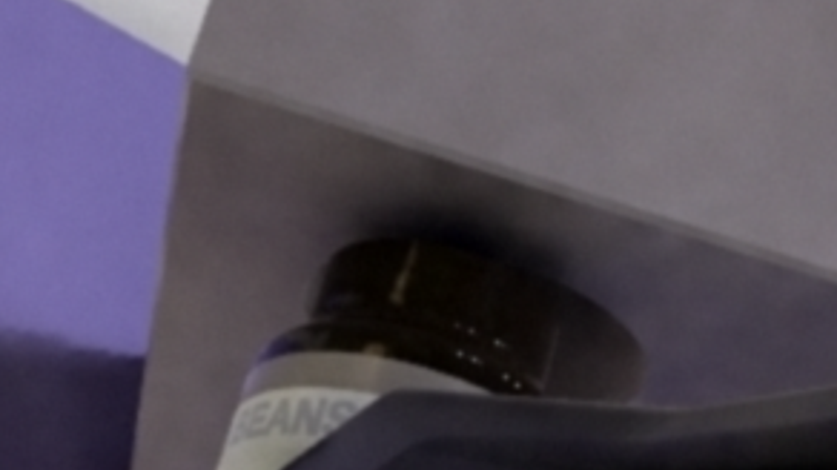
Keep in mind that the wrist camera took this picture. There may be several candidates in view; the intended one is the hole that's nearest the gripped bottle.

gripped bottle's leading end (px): (441, 302)
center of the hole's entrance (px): (473, 340)
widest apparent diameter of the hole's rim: 354 px
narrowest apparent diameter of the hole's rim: 153 px
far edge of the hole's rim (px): (453, 407)
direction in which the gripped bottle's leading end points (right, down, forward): [0.26, -0.88, 0.39]
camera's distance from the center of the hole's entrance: 15.7 cm
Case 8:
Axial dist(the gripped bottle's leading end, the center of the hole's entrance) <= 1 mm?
no
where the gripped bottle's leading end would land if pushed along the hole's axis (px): (450, 269)
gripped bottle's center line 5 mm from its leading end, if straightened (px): (425, 360)
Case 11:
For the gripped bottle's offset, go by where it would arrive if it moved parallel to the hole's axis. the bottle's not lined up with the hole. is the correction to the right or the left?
to the right
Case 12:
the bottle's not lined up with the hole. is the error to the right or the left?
to the left
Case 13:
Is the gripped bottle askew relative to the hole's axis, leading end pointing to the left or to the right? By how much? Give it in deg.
0.7° right
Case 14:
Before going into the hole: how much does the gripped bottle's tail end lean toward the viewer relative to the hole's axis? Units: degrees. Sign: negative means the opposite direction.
-0.4
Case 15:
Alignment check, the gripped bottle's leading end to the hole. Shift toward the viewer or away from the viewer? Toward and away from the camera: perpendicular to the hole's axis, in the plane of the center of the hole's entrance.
away
